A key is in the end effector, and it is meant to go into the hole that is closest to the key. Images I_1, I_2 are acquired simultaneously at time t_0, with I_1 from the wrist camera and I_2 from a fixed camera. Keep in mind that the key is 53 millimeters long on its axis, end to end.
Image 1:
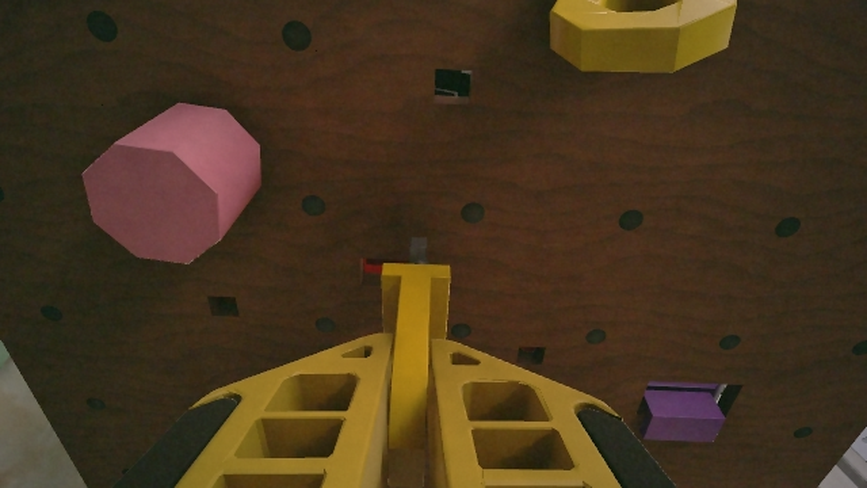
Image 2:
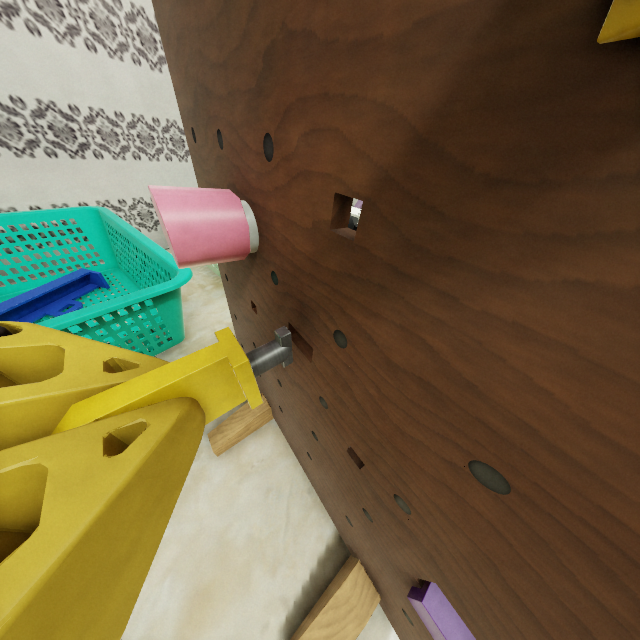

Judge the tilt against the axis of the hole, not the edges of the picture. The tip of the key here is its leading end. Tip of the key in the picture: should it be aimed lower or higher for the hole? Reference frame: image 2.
lower

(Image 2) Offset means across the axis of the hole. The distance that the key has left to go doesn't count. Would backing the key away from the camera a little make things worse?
No

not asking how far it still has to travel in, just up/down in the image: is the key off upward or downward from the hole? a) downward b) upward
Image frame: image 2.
b

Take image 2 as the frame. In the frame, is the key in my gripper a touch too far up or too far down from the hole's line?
up

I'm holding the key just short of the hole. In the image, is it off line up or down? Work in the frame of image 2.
up

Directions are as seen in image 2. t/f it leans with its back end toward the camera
false

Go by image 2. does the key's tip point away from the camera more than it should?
no
